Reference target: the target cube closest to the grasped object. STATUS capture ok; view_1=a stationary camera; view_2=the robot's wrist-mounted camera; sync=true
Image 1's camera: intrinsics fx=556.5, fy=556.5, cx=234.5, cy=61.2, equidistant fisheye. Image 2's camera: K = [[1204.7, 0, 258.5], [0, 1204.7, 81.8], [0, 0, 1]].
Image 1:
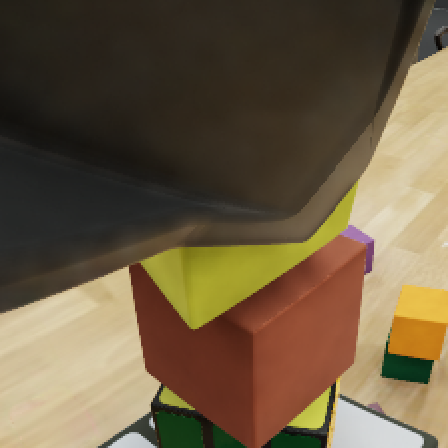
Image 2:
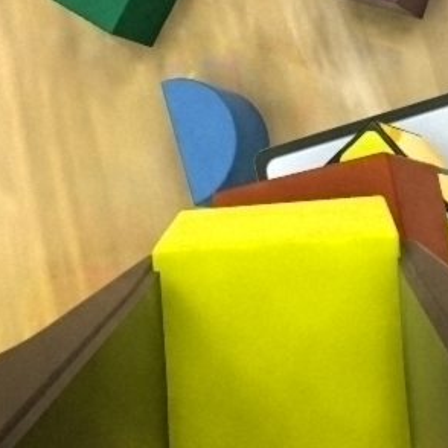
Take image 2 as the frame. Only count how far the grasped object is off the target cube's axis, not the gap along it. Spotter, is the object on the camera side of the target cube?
No
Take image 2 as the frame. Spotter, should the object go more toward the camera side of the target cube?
Yes
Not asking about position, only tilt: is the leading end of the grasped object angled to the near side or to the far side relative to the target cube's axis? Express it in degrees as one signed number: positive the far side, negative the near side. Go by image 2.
19
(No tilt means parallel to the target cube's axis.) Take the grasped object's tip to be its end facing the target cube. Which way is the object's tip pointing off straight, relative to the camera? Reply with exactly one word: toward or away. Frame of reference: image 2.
away
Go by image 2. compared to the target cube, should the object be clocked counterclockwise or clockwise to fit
counterclockwise
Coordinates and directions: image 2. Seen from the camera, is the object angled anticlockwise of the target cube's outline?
No
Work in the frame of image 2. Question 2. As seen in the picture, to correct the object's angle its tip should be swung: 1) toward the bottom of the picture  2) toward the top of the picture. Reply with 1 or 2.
1
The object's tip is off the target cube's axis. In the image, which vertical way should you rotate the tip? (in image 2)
Down
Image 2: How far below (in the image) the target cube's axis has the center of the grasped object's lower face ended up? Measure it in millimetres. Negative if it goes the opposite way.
4
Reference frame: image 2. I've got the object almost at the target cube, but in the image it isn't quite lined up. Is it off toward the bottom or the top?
bottom
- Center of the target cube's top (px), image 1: (247, 250)
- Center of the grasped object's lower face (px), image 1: (217, 215)
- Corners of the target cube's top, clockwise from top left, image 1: (123, 252), (244, 193), (370, 242), (252, 332)
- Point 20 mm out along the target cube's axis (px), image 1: (243, 123)
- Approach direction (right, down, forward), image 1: [0.03, 0.97, 0.24]
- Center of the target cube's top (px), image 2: (313, 268)
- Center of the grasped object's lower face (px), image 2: (289, 304)
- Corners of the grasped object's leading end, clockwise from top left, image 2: (178, 210), (384, 194), (400, 398), (196, 412)
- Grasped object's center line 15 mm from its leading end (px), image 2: (286, 335)
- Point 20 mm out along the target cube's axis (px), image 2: (253, 270)
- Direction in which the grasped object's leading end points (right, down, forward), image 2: [0.05, -0.05, 1.00]
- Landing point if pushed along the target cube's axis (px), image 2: (309, 302)
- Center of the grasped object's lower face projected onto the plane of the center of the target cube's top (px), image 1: (220, 258)
